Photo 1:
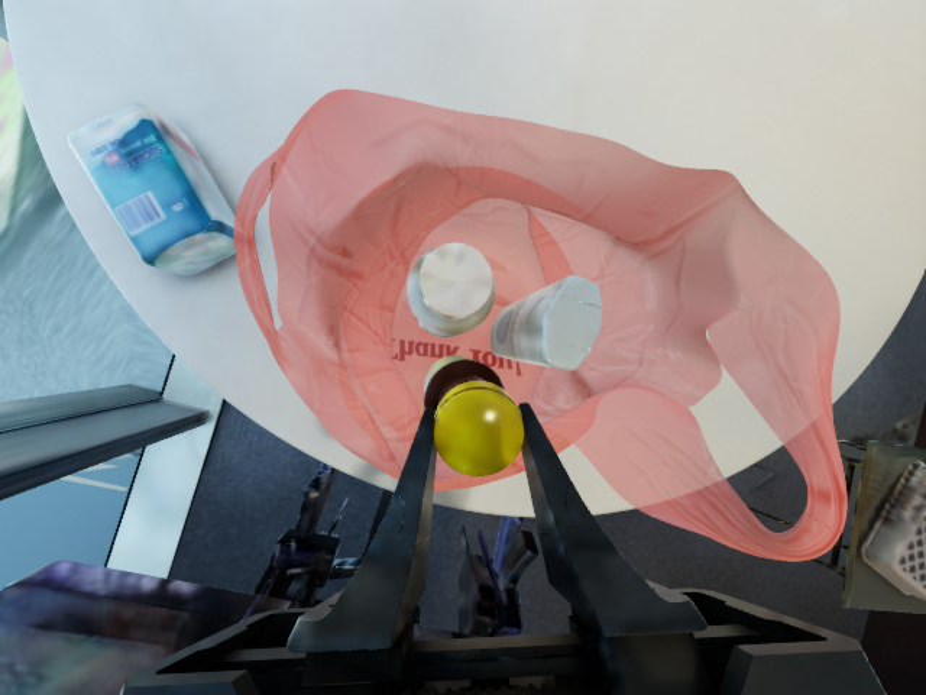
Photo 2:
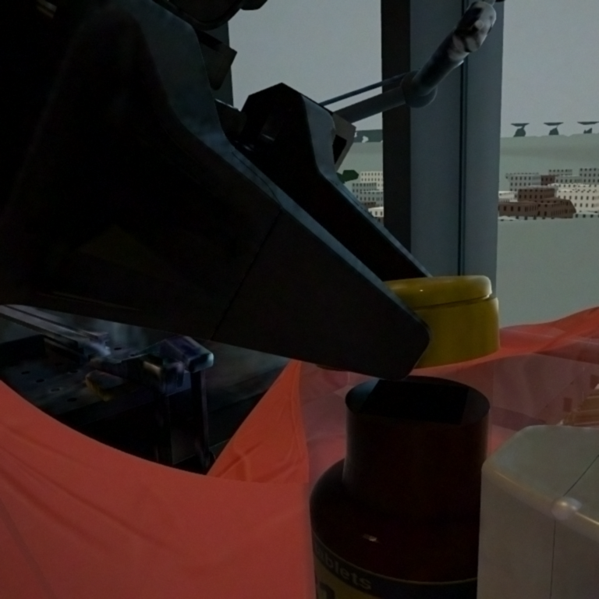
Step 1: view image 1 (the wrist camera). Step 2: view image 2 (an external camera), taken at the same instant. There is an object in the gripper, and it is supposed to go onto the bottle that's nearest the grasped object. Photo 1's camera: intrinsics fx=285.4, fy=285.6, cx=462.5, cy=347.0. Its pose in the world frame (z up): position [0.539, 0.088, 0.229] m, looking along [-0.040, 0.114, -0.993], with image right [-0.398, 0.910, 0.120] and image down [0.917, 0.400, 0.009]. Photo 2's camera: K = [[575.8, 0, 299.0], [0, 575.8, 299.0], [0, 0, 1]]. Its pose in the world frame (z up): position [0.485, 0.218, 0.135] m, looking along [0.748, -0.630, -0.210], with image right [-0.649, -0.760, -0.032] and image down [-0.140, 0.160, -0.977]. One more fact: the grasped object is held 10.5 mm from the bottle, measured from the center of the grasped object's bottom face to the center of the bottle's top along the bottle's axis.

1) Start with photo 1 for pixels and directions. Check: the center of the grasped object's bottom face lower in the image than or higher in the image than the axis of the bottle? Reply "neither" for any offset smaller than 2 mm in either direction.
Lower
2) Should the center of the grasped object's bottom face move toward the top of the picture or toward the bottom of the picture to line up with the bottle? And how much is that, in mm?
Up, 2 mm
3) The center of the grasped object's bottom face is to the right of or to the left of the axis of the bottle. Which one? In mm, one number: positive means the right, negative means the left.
1
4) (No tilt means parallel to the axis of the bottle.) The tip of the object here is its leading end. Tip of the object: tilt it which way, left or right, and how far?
6° to the left
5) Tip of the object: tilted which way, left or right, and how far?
6° to the right
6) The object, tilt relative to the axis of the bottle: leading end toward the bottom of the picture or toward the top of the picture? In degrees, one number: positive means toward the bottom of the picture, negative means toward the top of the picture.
-9
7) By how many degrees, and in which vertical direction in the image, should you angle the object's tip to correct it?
9° down
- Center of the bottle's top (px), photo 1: [472, 411]
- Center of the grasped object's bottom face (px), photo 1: [477, 421]
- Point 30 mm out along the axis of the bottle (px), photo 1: [484, 428]
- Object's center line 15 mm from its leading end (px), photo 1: [479, 436]
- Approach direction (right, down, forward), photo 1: [-0.12, -0.01, 0.99]
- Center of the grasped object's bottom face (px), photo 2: [404, 353]
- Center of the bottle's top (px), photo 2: [415, 399]
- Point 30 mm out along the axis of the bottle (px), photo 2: [417, 264]
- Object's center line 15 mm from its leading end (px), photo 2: [397, 284]
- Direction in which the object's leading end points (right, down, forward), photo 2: [0.12, 0.99, 0.04]
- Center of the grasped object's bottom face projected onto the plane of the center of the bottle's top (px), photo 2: [404, 398]
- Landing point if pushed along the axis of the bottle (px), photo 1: [473, 415]
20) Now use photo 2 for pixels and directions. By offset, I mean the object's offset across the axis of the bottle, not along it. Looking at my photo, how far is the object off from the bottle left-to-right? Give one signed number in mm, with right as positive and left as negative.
-3 mm
